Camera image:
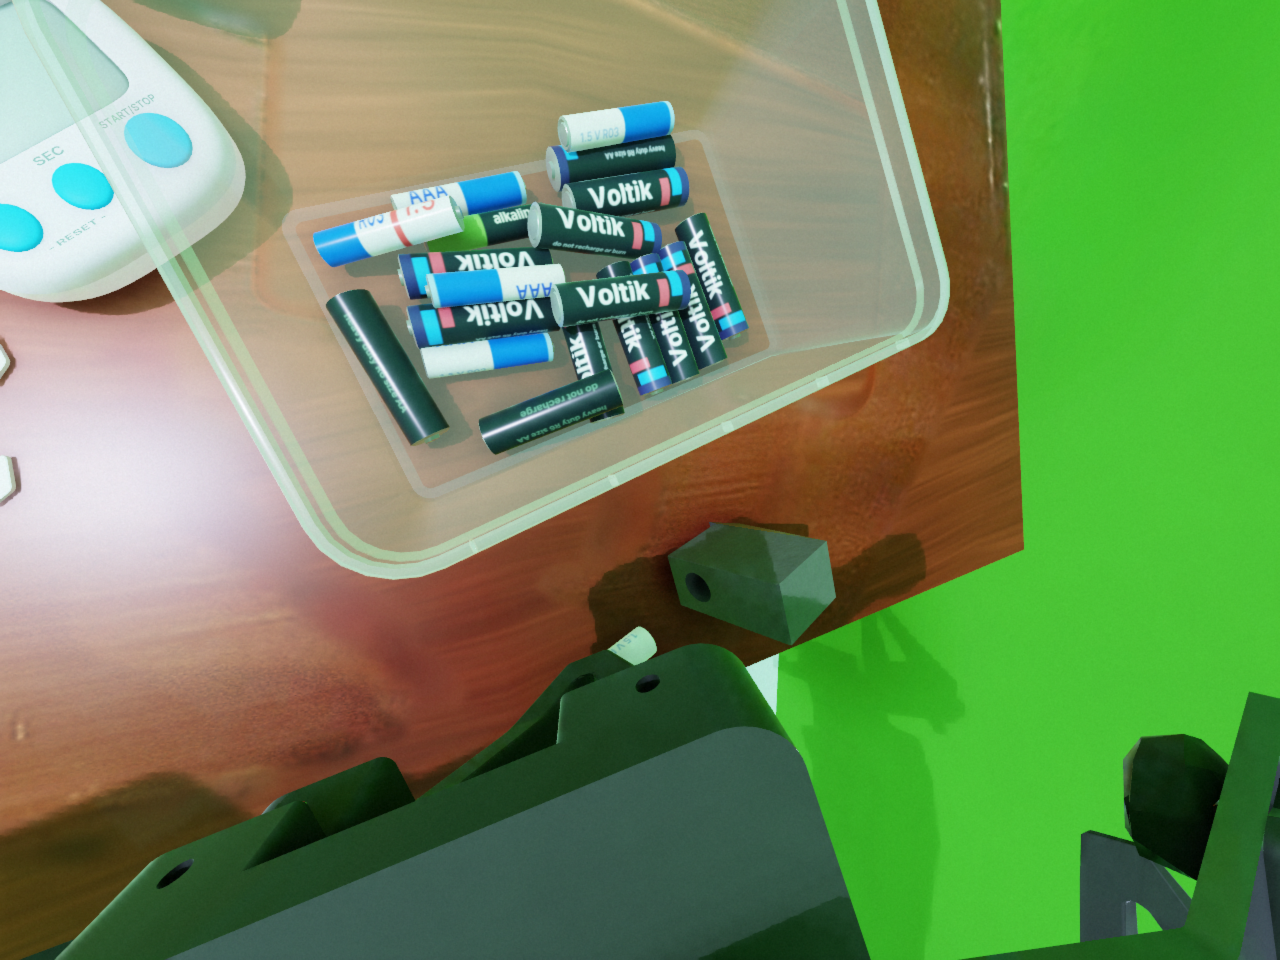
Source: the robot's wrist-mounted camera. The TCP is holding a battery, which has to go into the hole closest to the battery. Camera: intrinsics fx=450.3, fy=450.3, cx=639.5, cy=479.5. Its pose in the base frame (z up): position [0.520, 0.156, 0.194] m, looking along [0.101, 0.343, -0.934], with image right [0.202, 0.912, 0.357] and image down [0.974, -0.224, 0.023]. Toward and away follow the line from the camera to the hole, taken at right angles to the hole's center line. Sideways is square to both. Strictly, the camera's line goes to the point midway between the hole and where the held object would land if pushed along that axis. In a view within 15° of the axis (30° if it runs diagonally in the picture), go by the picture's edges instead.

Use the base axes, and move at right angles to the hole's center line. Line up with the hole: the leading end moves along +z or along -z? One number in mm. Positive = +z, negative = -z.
-4.3

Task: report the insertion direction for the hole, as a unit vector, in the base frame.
[-0.15, 0.95, -0.29]

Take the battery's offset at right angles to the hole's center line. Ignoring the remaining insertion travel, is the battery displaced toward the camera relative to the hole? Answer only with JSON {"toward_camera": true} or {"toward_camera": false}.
{"toward_camera": true}

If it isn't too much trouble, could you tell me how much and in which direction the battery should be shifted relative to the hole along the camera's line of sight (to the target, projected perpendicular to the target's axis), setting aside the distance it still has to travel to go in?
3.3 mm away from the camera

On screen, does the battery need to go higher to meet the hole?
Yes

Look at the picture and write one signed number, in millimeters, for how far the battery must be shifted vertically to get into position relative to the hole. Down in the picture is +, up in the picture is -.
-3.3 mm
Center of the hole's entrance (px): [697, 587]
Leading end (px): [647, 639]
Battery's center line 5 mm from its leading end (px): [636, 647]
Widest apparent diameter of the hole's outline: 34 px
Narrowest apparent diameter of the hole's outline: 19 px
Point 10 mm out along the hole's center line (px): [680, 601]
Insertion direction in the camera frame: [0.73, -0.37, 0.58]
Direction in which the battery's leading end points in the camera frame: [0.73, -0.37, 0.58]
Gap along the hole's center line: 31.4 mm
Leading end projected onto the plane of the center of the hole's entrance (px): [706, 591]
